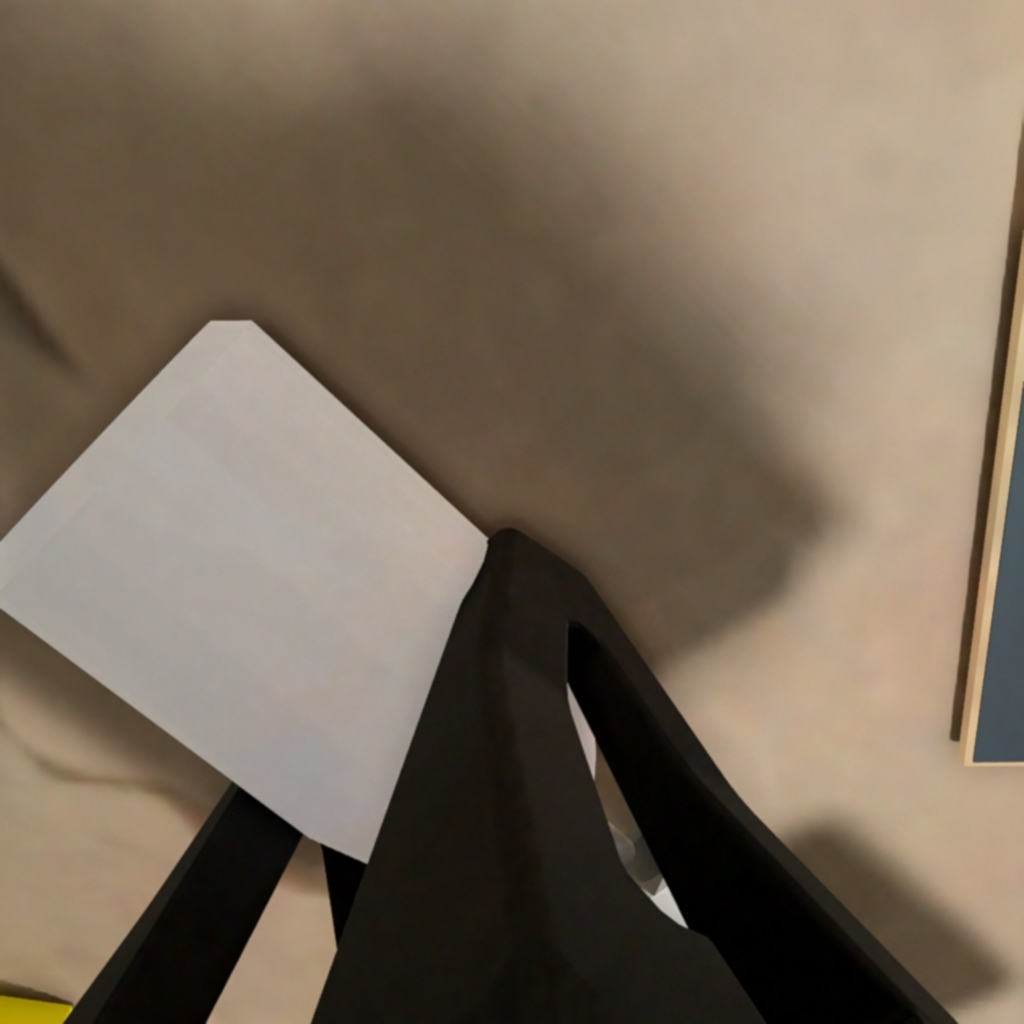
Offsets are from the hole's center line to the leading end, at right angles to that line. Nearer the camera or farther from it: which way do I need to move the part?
Nearer the camera.
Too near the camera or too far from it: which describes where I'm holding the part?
Too far from it.
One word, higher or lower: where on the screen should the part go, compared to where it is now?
higher
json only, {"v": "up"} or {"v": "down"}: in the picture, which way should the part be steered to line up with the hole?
{"v": "up"}
